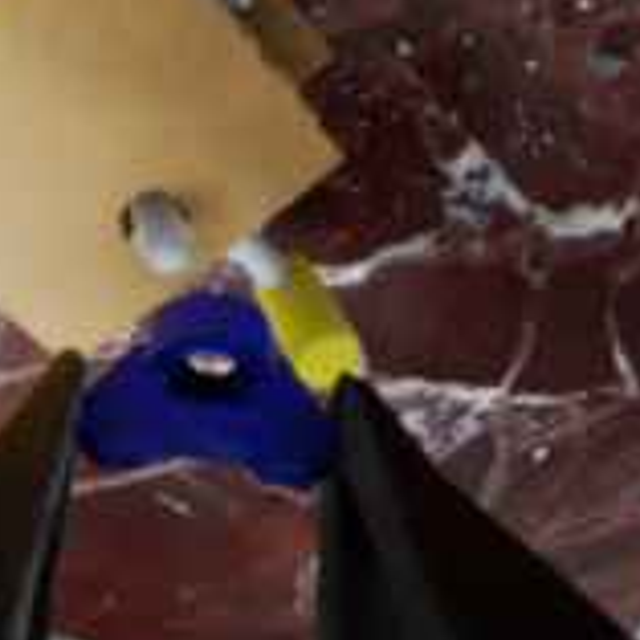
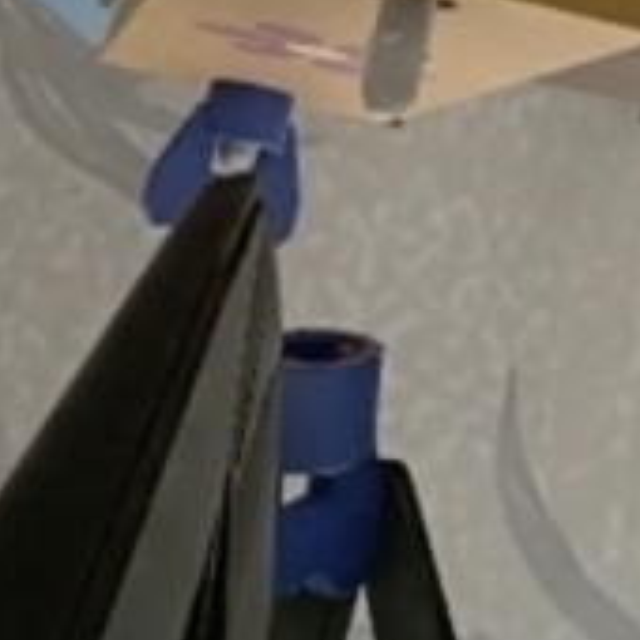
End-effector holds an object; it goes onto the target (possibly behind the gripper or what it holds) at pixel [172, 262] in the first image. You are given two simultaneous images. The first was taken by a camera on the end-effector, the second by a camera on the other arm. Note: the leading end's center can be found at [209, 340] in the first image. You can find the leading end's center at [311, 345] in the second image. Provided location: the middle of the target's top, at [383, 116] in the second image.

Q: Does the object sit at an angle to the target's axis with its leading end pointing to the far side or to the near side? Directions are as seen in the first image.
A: far side
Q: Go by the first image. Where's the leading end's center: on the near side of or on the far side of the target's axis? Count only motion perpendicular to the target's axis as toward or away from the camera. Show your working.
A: The first image: leading end at [209, 340], target at [172, 262]
The second image: leading end at [311, 345], target at [383, 116]
Let g be the gap along the axis, d the offset away from the first image's camera, and s the offset to the right in the first image
s ≈ 0.9 mm
In the first image it looks 14.6 mm out along the axis: 0.6 g + 0.8 d = 14.6
In the second image it looks 30.0 mm out along the axis: 0.99 g - 0.09 d - 0.05 s = 30.0
Solving: g = 30.0 mm, d = -4.2 mm
Answer: near side
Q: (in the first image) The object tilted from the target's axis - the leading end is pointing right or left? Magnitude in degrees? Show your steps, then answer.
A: Leading end at [209, 340]
30 mm back along its center line: [204, 462]
If it were straight, that would be at [259, 462]
The difference has a component of 50.3 px left
At about 6.86 px/mm, that's 50.3 / 6.86 = 7.3 mm
Its tail end leans asin(7.3 / 30) = 14° that way, so its leading end points right
Answer: right, 14°
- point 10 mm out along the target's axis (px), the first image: [184, 292]
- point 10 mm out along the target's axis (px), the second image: [366, 190]
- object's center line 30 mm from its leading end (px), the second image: [283, 608]
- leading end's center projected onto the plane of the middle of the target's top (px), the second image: [365, 114]
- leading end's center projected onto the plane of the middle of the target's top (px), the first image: [170, 244]
